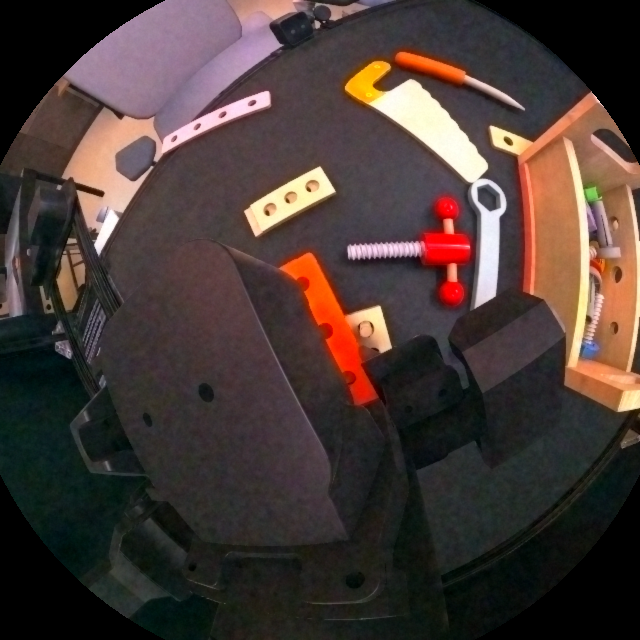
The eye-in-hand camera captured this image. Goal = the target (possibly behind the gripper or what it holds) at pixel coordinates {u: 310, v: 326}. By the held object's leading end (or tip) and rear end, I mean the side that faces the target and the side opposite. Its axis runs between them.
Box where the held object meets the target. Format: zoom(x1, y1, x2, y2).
zoom(200, 180, 480, 460)
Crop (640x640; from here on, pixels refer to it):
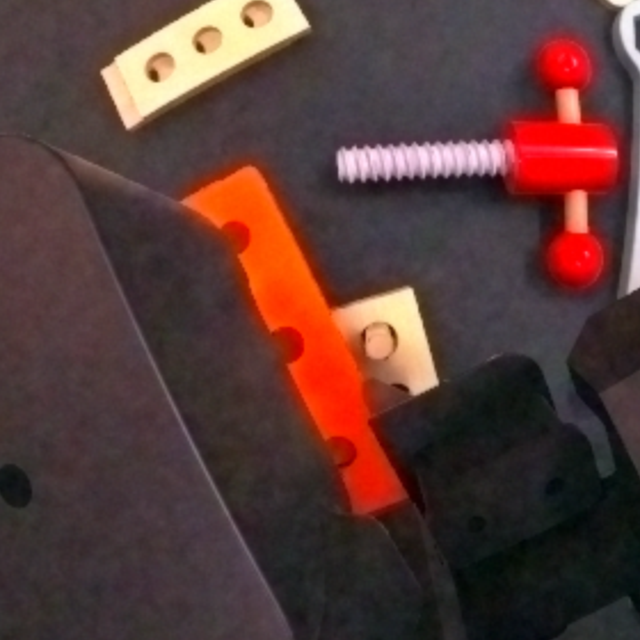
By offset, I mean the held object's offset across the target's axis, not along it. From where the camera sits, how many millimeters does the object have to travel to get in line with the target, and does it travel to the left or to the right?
18 mm, to the left
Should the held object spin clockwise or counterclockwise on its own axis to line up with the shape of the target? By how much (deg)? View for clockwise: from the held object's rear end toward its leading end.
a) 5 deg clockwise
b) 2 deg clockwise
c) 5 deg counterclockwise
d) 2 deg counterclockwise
b
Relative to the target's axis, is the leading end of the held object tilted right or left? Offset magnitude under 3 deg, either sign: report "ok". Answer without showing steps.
right
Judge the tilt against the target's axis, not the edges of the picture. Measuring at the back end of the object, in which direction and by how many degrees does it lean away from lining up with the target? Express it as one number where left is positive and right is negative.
+4°
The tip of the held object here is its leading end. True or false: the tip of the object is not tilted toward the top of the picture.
True
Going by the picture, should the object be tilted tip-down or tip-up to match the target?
tip-up
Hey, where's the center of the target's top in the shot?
(252, 335)
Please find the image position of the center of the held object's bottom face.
(292, 346)
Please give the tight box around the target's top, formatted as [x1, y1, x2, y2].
[151, 175, 356, 488]
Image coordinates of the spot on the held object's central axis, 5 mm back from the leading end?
(288, 347)
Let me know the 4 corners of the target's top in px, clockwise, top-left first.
(151, 214), (226, 175), (356, 458), (278, 488)
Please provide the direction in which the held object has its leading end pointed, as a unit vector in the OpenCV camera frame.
[0.25, 0.01, 0.97]
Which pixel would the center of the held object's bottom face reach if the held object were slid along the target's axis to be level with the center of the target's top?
(302, 336)
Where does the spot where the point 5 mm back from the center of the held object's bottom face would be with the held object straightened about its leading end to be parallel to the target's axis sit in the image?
(289, 349)
